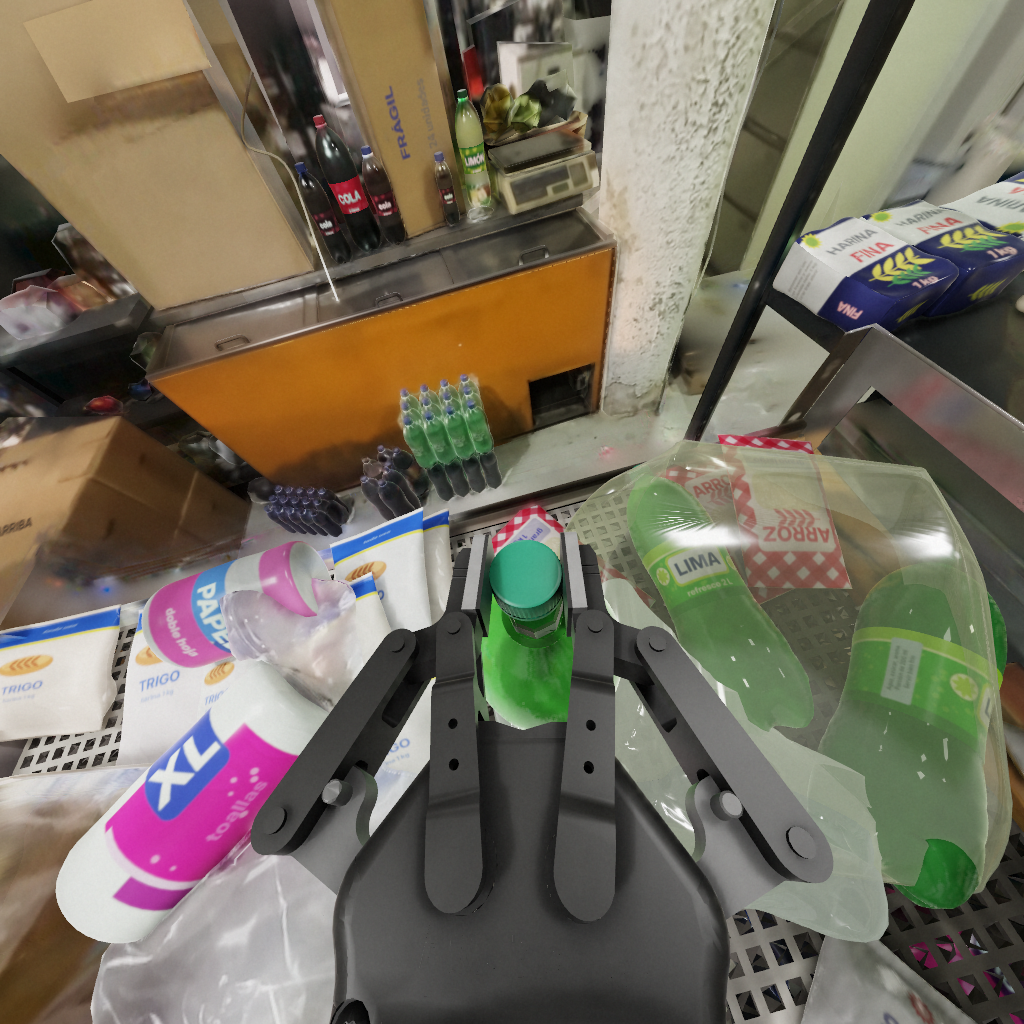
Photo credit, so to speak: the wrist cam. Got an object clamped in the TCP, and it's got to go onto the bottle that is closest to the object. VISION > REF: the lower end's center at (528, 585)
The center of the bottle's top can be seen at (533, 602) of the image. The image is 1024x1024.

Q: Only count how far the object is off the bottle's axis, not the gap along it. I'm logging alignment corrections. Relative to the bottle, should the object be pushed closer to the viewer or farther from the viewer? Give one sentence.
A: It should be pushed closer to the viewer.
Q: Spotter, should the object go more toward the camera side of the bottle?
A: Yes
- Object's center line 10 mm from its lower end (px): (526, 577)
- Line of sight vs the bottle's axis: 18°
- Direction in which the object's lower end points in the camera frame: [0.12, 0.53, 0.84]
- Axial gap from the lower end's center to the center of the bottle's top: 2.3 mm
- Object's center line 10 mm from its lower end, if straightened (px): (526, 577)
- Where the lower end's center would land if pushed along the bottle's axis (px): (528, 587)
